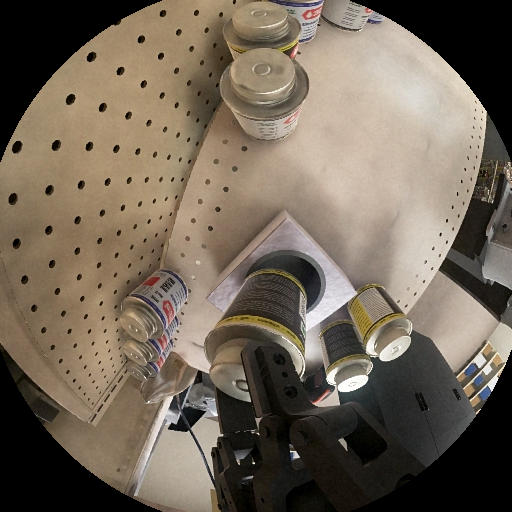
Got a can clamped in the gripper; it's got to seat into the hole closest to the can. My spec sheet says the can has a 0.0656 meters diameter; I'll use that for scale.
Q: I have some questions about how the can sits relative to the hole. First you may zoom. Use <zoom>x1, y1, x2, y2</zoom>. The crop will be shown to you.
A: <zoom>180, 230, 380, 430</zoom>
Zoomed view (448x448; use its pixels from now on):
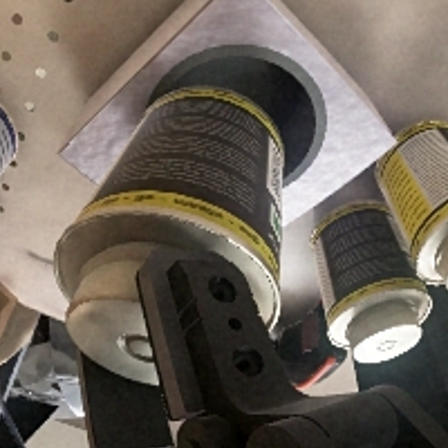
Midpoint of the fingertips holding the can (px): (145, 324)
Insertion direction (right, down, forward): [0.10, -0.37, 0.92]

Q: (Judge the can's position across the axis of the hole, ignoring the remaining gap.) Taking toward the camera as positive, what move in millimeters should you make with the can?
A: 6.0 mm

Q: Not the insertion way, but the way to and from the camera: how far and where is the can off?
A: 6.0 mm too far from the camera

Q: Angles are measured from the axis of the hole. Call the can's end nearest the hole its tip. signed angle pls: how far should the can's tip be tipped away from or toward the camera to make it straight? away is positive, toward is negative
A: -4°

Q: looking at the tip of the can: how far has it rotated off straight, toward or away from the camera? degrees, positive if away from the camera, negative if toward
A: +4°
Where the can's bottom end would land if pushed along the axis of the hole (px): (207, 143)
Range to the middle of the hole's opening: 18.7 cm
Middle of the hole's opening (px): (236, 131)
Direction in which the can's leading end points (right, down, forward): [0.23, -0.31, 0.92]

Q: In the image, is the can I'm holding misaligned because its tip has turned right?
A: Yes
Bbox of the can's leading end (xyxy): [134, 85, 284, 214]
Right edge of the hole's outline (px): (315, 128)
